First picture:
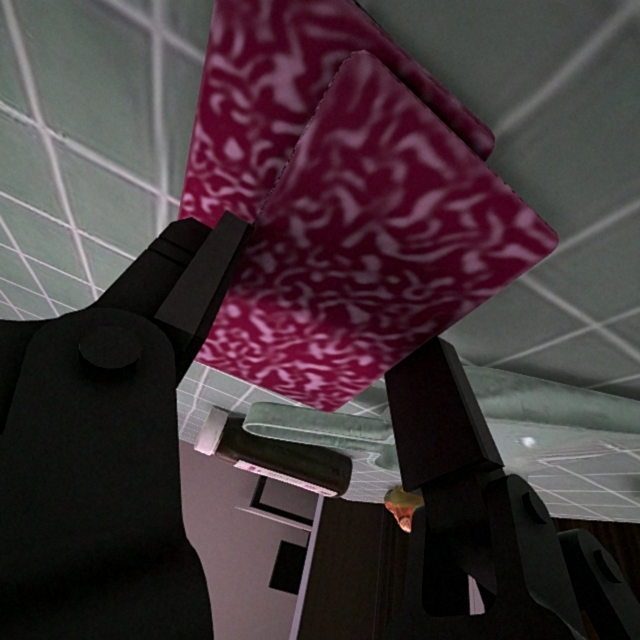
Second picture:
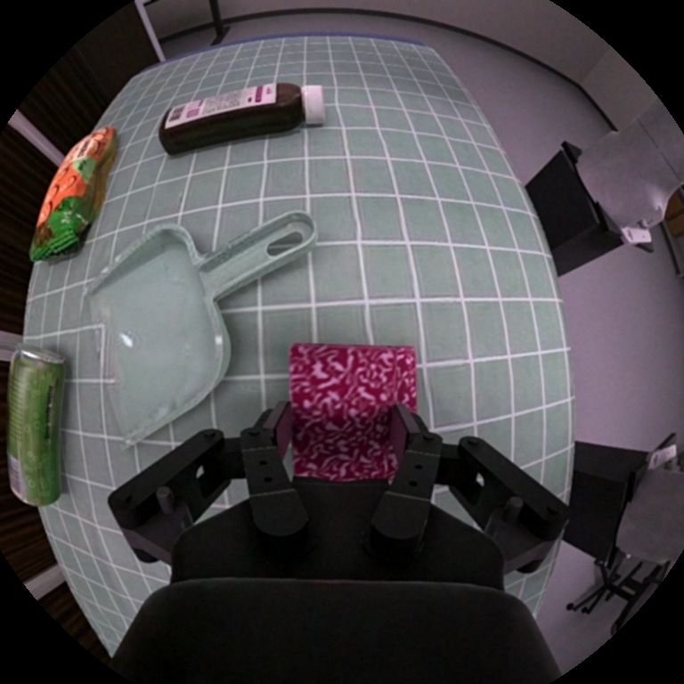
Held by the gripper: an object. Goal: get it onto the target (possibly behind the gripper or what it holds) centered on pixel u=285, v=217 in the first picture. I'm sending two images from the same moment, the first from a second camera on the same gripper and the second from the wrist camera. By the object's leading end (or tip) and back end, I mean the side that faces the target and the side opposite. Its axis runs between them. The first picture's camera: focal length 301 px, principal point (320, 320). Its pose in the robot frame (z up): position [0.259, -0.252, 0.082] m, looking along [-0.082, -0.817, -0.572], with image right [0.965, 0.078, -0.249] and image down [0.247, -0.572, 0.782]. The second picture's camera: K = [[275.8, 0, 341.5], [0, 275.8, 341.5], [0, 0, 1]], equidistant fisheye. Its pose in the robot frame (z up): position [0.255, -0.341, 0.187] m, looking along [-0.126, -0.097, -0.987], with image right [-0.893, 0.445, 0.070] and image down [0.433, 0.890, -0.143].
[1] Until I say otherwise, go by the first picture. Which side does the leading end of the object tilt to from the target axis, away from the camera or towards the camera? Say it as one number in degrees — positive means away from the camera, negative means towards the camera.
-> 15
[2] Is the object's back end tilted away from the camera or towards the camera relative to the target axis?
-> towards
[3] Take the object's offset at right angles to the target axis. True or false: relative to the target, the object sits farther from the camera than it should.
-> True
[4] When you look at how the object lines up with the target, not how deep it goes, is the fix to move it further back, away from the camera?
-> No
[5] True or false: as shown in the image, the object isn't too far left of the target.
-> True
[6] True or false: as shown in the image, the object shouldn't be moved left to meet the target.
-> False
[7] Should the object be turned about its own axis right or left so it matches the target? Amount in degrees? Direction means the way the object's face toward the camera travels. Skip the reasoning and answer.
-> left, 1°
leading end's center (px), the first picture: (335, 305)
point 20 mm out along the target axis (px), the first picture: (259, 265)
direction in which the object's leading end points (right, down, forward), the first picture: [0.04, -0.67, 0.74]
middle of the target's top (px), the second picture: (374, 417)
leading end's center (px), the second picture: (341, 421)
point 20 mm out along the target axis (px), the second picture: (381, 422)
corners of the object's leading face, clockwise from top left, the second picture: (290, 342), (397, 345), (384, 484), (294, 481)
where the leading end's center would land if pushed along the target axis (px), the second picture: (339, 417)
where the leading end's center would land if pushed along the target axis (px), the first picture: (348, 260)
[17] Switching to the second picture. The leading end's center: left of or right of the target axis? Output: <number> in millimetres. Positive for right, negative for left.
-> -22
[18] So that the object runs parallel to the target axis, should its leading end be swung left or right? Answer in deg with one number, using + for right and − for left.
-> -4
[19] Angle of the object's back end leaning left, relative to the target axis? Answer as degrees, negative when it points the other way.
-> 4
